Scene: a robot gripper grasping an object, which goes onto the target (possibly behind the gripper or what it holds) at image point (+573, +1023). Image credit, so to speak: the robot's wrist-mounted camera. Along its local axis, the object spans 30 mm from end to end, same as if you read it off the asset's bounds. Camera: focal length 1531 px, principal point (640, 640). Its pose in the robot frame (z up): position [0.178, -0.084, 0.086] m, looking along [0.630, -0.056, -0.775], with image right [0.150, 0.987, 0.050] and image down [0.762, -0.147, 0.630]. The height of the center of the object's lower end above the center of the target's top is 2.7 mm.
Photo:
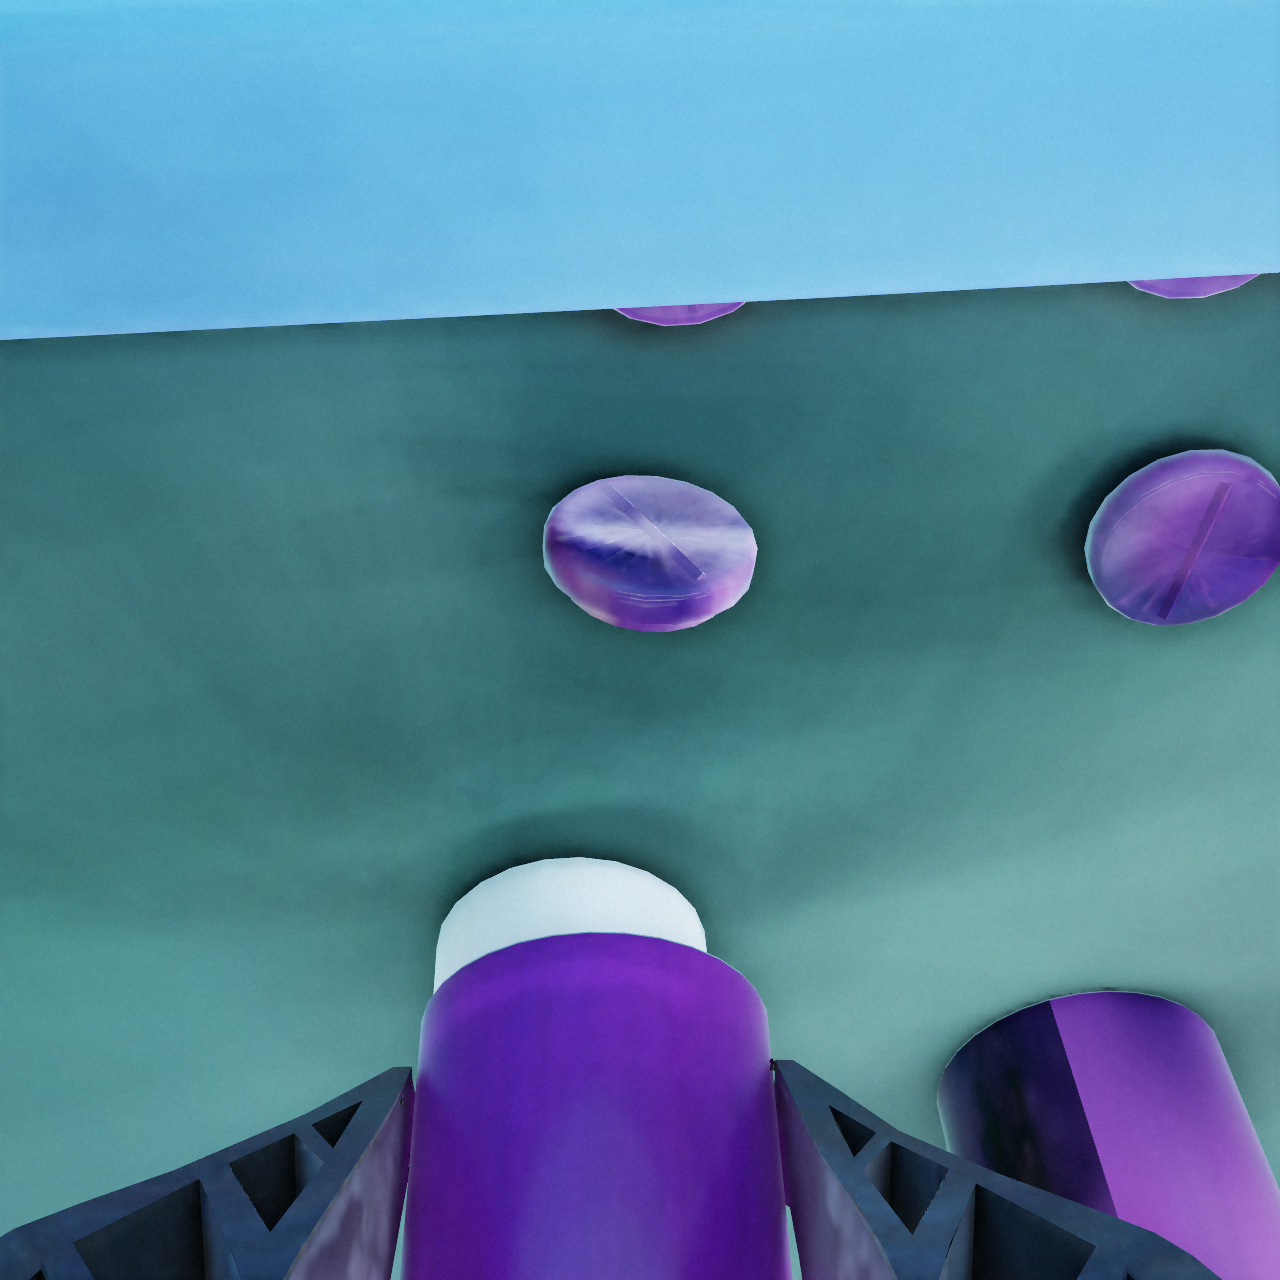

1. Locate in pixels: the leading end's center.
(595, 1028)
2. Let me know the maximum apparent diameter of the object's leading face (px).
345
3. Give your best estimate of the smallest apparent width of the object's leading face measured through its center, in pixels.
181
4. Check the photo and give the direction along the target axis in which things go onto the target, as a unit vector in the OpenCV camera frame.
[-0.05, -0.63, 0.77]
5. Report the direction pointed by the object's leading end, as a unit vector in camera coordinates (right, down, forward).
[-0.03, -0.71, 0.71]
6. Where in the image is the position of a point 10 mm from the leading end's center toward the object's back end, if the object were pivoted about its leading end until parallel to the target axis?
(599, 1139)
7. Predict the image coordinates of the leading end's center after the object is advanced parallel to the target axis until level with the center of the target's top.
(594, 1000)
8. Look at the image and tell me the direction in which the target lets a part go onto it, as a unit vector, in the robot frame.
[0.00, 0.00, -1.00]
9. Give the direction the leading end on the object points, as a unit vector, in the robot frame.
[-0.10, 0.04, -0.99]
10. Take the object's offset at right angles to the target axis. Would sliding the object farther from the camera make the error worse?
No
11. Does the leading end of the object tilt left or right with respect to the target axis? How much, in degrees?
1 degree right
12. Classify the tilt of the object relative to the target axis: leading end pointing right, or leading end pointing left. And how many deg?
1 degree right
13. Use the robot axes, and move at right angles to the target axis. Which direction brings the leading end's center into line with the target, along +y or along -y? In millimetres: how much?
2 mm -y
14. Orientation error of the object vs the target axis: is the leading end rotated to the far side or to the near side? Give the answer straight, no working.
Near side
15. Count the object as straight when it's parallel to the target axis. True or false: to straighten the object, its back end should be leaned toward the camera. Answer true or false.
true
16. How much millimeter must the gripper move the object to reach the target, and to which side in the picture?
2 mm to the left
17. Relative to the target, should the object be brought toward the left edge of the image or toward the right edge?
It should be brought toward the left edge.
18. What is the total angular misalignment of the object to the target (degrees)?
6
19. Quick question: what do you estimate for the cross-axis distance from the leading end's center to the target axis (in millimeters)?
3
